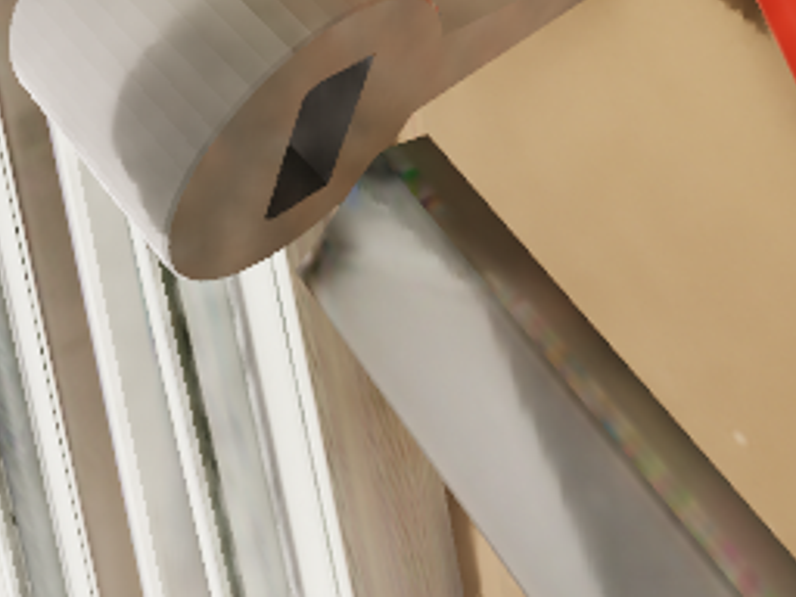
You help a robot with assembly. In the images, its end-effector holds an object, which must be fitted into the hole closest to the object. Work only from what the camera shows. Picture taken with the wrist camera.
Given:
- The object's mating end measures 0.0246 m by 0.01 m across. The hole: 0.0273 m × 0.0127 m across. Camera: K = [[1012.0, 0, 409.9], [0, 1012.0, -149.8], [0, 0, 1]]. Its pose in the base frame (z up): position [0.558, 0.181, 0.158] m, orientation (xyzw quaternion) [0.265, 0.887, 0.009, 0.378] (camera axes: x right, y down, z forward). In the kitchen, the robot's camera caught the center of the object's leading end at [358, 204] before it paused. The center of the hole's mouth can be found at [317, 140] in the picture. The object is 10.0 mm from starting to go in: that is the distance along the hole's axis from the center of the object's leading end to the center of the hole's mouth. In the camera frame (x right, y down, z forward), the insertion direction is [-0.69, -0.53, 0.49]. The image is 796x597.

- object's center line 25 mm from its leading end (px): [482, 363]
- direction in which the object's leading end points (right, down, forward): [-0.63, -0.59, 0.50]
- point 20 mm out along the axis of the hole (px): [419, 245]
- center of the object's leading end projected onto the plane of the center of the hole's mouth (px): [309, 153]

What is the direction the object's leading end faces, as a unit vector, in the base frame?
[0.42, -0.90, -0.07]

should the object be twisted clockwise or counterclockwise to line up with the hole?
counterclockwise

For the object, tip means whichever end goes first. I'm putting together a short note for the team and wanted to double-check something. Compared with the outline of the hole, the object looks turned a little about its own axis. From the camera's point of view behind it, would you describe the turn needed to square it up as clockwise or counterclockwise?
Counterclockwise

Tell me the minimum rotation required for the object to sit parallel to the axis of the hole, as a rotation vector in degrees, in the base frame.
[-4, -2, 4]

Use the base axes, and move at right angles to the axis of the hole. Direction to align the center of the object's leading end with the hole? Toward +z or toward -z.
-z

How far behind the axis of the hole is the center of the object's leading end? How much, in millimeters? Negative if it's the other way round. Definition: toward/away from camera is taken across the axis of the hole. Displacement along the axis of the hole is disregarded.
1

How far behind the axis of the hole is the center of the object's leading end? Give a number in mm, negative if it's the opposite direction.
1
